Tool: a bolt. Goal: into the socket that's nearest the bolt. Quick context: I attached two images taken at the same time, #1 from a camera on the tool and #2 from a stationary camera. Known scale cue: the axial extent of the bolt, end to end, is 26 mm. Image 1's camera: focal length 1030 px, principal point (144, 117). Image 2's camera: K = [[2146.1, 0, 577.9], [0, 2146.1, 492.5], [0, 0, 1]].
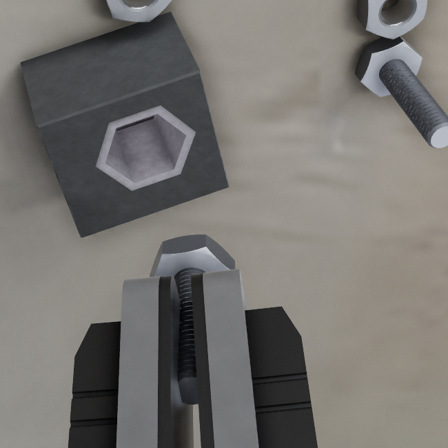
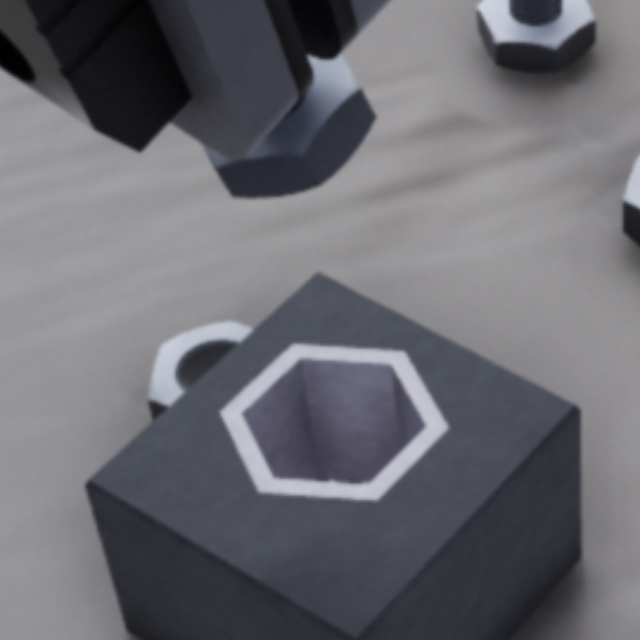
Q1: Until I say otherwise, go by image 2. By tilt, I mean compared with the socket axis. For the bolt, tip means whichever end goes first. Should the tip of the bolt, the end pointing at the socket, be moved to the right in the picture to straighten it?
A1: No
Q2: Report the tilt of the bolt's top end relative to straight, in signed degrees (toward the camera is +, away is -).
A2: +3°
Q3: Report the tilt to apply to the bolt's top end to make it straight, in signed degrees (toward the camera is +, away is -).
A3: -3°
